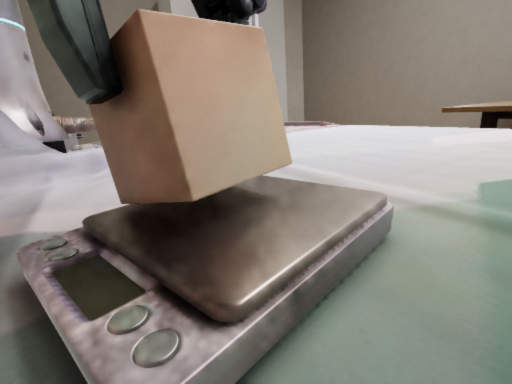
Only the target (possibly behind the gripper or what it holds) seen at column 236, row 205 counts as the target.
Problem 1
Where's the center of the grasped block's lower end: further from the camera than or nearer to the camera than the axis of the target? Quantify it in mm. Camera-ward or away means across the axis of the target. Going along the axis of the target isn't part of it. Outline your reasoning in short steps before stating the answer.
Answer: Leading end at [207, 184], target at [236, 205]
Gap along the axis ≈ 8.2 mm
Pushed straight on, it lands at [208, 200]
Its miss has a component of 7.9 px further from the camera
Scale that way ≈ 0.66 px/mm
Offset = 7.9 / 0.66 = 12.0 mm
Answer: further, 12.0 mm
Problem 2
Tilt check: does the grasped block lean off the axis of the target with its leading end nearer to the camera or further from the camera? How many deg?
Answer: nearer, 7°
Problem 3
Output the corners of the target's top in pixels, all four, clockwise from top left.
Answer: [75, 218], [239, 171], [392, 192], [226, 314]
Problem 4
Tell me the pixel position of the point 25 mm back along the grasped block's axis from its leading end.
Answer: [193, 131]
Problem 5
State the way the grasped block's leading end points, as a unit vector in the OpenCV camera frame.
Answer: [0.23, 0.96, 0.18]
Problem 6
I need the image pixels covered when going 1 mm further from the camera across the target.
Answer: 0.7
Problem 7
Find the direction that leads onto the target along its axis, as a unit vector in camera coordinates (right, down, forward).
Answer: [0.07, 0.96, 0.28]
